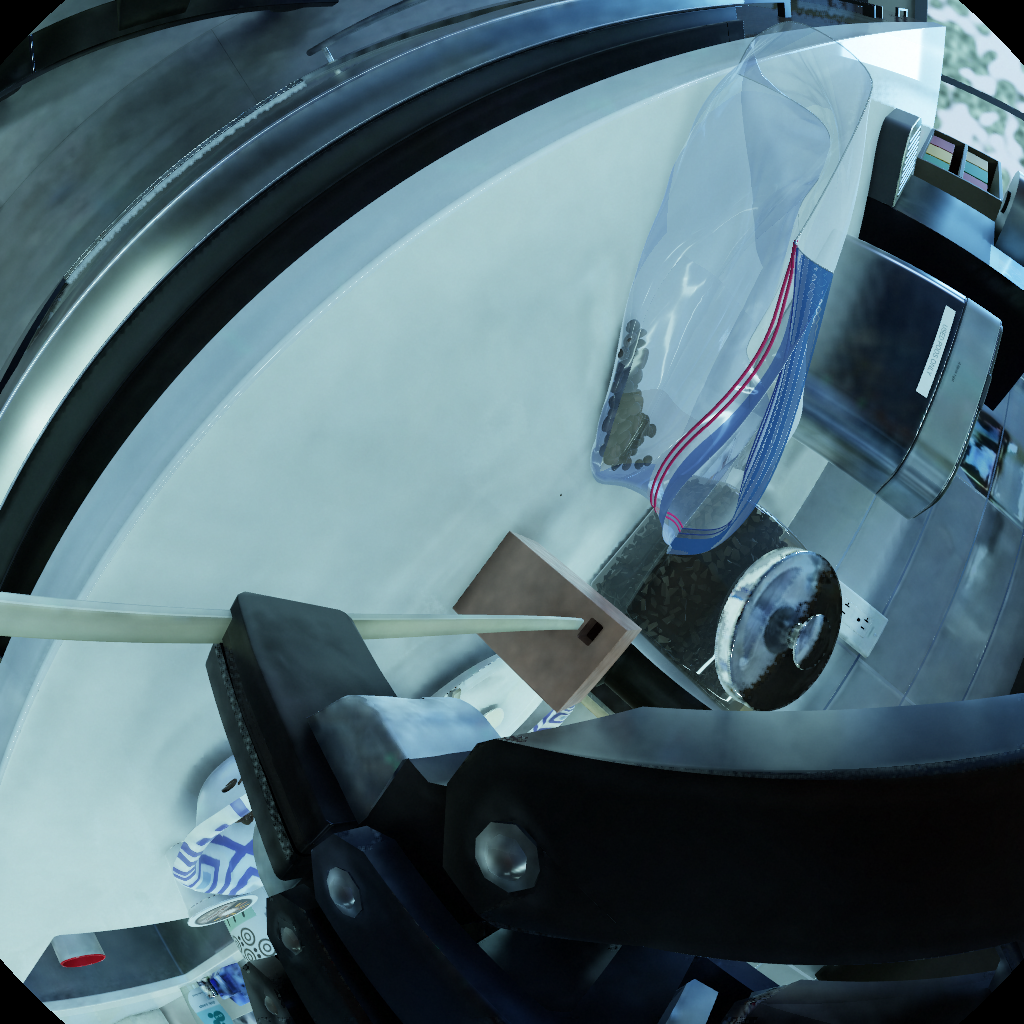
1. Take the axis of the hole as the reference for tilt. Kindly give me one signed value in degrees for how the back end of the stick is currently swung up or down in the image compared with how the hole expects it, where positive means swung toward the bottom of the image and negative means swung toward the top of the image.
+2°
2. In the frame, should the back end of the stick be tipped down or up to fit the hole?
up
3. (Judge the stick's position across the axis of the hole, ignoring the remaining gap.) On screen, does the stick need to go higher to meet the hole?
No
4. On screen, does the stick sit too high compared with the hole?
Yes
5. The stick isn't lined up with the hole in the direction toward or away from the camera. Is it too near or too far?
Too far
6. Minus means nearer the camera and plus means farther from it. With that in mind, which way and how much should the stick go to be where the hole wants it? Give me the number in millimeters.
-4 mm
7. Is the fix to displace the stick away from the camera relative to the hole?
No
